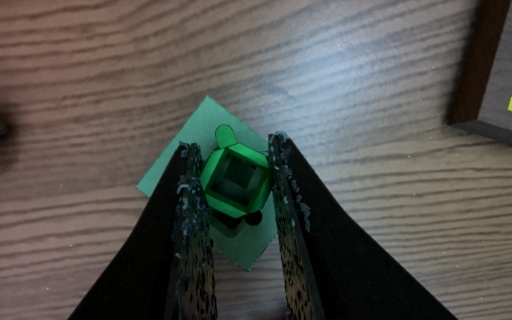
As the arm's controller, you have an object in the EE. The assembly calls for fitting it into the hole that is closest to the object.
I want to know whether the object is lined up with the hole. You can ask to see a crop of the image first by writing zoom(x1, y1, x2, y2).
zoom(80, 70, 330, 320)
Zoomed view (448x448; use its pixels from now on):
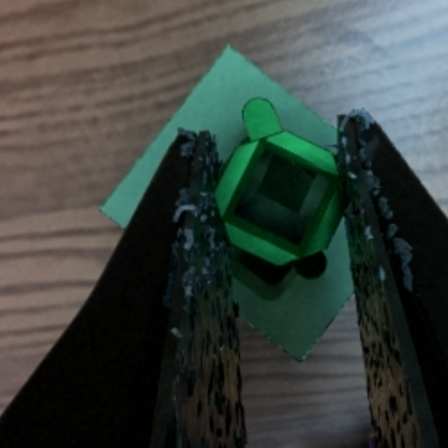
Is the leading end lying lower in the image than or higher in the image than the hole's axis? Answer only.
higher
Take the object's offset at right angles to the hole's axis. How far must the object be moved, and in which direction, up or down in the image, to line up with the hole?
8 mm down
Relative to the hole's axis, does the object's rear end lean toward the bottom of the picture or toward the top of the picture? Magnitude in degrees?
down, 1°
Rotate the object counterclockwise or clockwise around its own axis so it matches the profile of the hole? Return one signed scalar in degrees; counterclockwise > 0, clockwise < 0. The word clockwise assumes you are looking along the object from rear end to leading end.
-12
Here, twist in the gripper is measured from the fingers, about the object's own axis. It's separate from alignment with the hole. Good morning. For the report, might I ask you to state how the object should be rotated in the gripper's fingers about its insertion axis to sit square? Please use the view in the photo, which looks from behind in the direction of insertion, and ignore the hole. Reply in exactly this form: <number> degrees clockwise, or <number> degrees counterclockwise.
32 degrees counterclockwise
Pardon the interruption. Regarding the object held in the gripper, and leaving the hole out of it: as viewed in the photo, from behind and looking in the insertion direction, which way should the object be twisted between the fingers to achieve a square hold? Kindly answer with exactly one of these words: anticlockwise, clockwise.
anticlockwise
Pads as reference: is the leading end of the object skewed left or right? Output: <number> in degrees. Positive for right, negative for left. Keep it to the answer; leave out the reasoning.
0
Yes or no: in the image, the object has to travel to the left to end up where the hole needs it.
Yes
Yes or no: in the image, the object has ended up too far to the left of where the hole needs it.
No
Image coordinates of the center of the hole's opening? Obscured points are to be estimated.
[261, 218]
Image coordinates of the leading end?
[287, 181]
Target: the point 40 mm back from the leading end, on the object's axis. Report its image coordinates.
[282, 195]
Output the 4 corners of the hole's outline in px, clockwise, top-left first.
[250, 129], [349, 206], [272, 307], [172, 230]
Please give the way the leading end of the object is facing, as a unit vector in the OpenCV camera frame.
[-0.03, -0.01, 1.00]
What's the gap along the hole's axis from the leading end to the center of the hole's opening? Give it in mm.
Hard to tell from nearly end-on: about 0 to 7 mm. A side view would help.
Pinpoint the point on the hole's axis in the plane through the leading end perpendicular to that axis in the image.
[261, 219]
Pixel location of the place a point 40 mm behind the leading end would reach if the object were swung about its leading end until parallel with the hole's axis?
[285, 188]
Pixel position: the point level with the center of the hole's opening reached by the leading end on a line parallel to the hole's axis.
[287, 181]
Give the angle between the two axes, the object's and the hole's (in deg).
1°
